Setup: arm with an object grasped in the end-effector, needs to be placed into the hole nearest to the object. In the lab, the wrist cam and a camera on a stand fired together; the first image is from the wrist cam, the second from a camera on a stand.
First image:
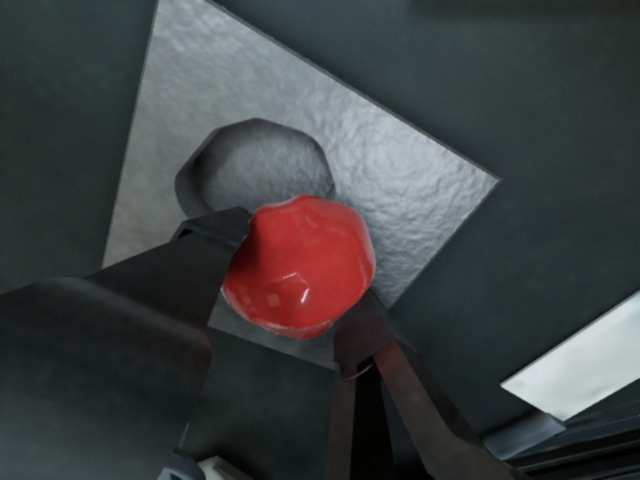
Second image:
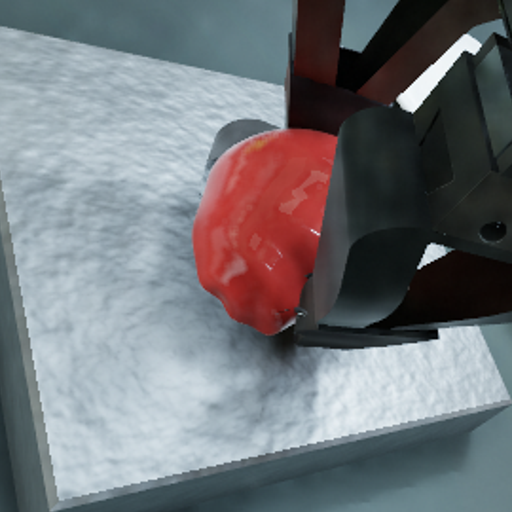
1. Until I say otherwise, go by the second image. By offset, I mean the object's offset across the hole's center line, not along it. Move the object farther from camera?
Yes

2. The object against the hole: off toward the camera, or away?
toward the camera

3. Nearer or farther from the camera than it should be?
nearer

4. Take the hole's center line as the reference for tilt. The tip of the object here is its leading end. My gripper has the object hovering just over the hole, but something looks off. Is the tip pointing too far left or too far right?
Too far left.

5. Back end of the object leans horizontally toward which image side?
Right

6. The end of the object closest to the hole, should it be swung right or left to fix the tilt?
It should be swung right.
